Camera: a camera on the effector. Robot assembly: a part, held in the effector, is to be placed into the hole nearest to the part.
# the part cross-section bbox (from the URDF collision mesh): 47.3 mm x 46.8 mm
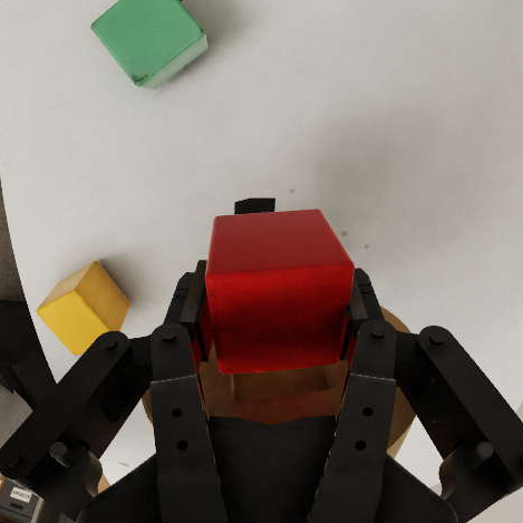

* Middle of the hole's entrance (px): (283, 355)
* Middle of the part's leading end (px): (275, 332)
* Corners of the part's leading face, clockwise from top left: (223, 302), (316, 295), (340, 365), (219, 376)
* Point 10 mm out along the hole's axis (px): (283, 340)
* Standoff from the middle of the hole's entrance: 15.2 mm
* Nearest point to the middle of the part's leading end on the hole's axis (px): (283, 331)
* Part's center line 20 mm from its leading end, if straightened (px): (274, 294)
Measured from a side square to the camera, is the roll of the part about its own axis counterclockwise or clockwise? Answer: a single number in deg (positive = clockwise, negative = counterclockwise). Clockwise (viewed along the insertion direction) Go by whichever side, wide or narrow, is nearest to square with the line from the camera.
-6
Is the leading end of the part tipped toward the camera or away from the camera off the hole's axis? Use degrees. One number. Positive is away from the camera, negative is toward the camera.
4
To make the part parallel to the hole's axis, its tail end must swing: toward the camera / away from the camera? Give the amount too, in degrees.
4° away
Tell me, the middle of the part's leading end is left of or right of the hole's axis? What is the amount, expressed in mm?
3.6 mm left
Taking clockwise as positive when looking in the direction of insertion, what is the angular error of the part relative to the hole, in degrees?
3°
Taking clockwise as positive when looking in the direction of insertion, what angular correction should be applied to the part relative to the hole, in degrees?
-3°
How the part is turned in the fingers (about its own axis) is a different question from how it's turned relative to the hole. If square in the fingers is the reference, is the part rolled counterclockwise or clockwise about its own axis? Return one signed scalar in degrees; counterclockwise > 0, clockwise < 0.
5
